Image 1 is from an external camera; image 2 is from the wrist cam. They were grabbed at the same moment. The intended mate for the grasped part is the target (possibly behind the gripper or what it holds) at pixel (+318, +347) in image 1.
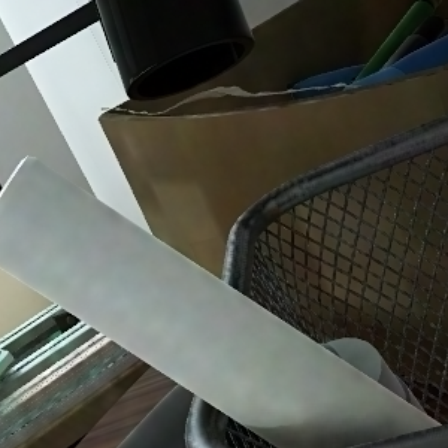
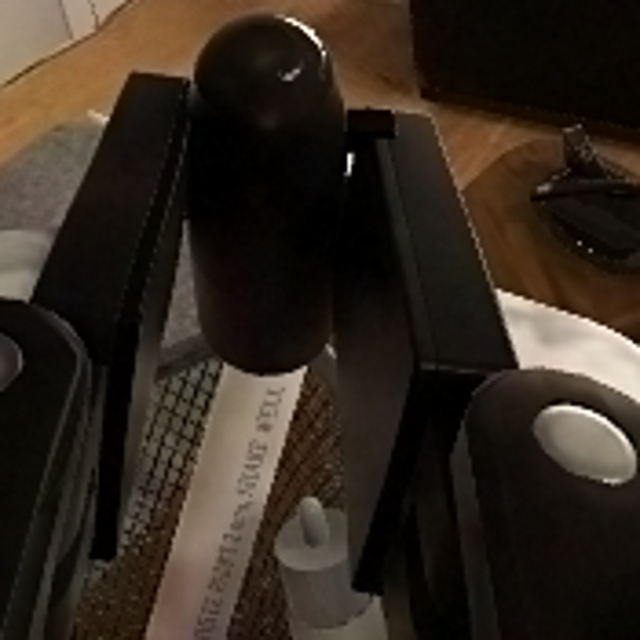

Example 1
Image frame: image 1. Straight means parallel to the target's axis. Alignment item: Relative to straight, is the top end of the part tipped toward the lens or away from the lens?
The top end is tipped 24° away from the lens.
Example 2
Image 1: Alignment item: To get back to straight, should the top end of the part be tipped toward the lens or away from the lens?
The top end should be tipped 24° toward the lens.
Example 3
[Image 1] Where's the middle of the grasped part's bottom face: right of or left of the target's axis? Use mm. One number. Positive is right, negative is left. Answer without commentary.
-1.0
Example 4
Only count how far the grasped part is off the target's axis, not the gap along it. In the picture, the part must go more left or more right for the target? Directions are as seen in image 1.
More right
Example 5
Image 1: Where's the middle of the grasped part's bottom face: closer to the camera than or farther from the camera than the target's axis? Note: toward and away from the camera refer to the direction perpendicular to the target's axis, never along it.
farther
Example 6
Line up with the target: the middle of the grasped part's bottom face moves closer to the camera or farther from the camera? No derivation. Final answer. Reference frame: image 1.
closer
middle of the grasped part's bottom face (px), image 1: (190, 71)
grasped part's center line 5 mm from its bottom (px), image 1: (178, 37)
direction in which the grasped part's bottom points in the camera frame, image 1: [0.33, 0.94, -0.04]
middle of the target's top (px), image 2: (308, 504)
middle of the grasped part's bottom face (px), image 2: (267, 307)
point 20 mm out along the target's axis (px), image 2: (284, 422)
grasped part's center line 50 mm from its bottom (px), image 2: (265, 67)
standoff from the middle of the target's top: 45.5 mm
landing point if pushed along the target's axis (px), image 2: (325, 514)
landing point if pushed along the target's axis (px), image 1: (308, 340)
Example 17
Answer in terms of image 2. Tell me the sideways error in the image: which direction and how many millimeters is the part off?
Right, 2.2 mm
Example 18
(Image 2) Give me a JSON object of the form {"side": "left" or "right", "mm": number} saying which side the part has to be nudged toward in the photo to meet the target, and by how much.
{"side": "left", "mm": 2.2}
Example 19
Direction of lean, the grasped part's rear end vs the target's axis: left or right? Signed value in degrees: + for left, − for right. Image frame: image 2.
-6
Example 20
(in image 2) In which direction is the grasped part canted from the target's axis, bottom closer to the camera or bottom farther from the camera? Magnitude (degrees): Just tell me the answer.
farther, 24°
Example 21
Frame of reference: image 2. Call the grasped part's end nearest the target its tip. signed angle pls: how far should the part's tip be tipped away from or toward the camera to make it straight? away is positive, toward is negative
-24°
